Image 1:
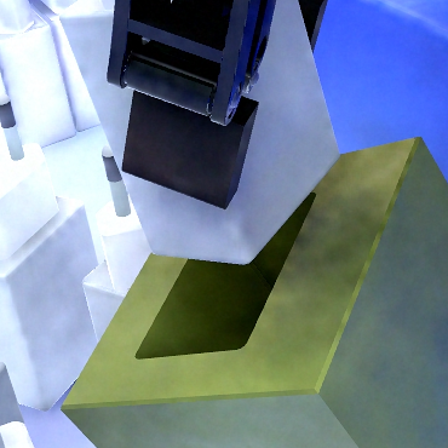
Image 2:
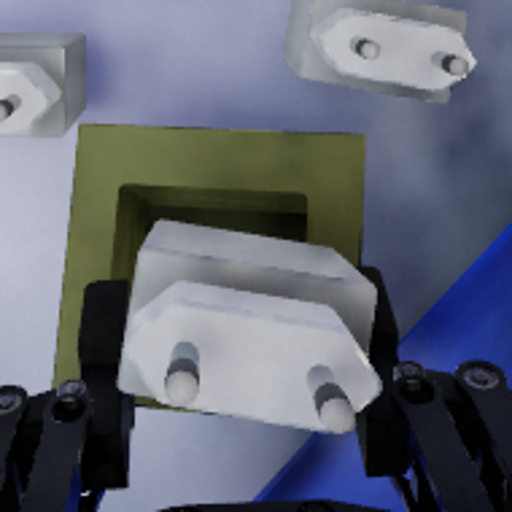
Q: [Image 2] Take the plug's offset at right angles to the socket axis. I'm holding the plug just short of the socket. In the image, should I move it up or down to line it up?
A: up
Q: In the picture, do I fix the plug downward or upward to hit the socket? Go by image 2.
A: Fix it upward in the picture.
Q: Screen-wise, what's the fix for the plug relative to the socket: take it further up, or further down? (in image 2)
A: Take it further up on the screen.
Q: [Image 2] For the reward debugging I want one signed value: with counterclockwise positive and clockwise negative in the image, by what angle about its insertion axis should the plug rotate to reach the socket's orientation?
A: 6°
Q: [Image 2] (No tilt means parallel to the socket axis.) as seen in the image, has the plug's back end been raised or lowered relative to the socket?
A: it's been lowered.
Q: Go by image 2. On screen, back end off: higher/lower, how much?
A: Lower, 12°
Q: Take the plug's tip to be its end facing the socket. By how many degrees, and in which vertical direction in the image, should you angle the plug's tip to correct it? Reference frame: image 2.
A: 12° down
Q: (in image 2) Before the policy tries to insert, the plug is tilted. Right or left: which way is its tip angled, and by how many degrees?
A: Left, 8 degrees
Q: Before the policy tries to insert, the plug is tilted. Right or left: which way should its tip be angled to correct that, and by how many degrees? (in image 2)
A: Right, 8 degrees
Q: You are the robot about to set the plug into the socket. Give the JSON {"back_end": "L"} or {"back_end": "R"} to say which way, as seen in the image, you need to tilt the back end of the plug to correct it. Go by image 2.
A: {"back_end": "L"}
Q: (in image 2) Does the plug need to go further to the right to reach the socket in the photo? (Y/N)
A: N
